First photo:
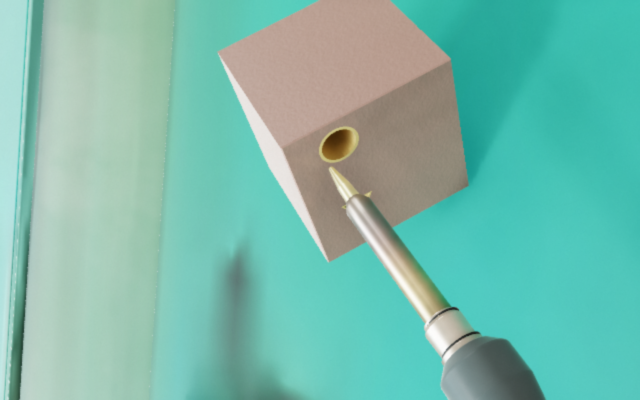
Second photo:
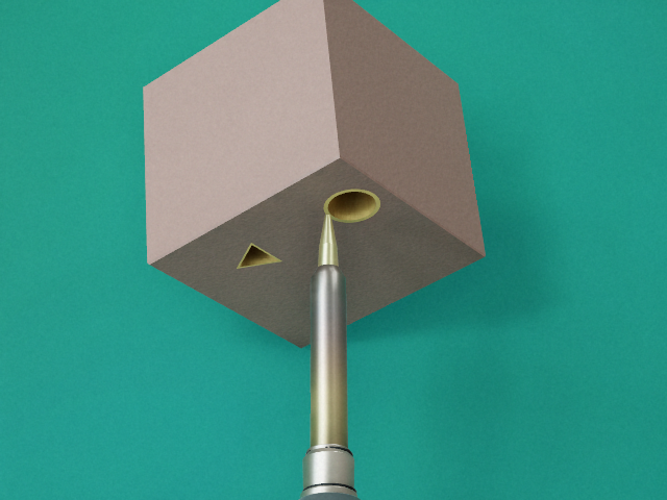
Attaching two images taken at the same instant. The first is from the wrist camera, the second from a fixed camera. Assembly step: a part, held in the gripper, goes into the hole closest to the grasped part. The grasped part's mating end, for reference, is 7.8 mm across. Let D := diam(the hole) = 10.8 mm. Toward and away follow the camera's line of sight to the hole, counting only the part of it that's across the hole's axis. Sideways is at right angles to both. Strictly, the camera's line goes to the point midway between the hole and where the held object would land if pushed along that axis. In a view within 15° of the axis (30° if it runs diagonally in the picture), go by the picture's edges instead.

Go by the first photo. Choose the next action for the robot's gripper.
Tilt the part's back end 8 degrees toward the viewer, pivoting on its leading end. Move the part 0.6 cm to the right and 0.2 cm toward the viewer. Then push it straight in.

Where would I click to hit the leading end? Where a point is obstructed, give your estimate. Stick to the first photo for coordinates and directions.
[329, 167]

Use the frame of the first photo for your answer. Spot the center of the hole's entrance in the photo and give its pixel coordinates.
[339, 144]

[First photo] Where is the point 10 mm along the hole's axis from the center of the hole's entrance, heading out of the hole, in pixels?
[354, 165]

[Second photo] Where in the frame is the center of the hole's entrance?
[352, 206]

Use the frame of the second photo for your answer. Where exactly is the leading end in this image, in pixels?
[327, 214]

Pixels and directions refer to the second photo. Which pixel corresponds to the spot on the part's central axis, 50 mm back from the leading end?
[328, 425]

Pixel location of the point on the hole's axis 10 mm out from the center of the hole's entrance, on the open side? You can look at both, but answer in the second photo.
[356, 242]

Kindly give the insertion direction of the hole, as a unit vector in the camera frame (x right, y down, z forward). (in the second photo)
[-0.08, -0.82, 0.56]

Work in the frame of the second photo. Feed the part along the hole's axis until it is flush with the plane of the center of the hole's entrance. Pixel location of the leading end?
[326, 201]

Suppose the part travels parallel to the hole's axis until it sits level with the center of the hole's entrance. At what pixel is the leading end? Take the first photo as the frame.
[324, 160]

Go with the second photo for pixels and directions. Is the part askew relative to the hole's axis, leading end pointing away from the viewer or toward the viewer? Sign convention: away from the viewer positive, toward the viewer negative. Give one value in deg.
-6

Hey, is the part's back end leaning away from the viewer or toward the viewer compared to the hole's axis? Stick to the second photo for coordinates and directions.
Away
